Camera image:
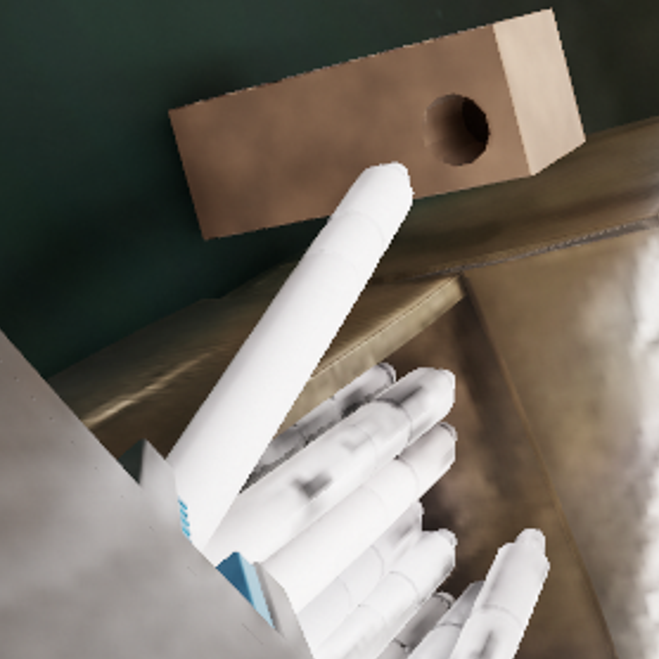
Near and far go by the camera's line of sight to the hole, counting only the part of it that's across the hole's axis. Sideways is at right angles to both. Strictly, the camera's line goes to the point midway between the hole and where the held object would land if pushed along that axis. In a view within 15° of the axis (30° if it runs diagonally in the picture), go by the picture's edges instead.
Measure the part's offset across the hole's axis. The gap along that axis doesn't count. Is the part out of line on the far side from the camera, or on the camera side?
On the far side from the camera, 5.0 mm.
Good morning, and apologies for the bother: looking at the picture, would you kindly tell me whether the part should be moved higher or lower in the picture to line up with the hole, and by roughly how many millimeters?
Higher, by 3.1 mm
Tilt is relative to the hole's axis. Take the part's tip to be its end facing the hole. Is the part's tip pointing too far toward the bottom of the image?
No
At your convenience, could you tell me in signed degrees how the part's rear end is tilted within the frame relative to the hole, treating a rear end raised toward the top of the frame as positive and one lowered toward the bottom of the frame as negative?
-15°
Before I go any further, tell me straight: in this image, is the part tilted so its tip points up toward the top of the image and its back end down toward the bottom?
Yes
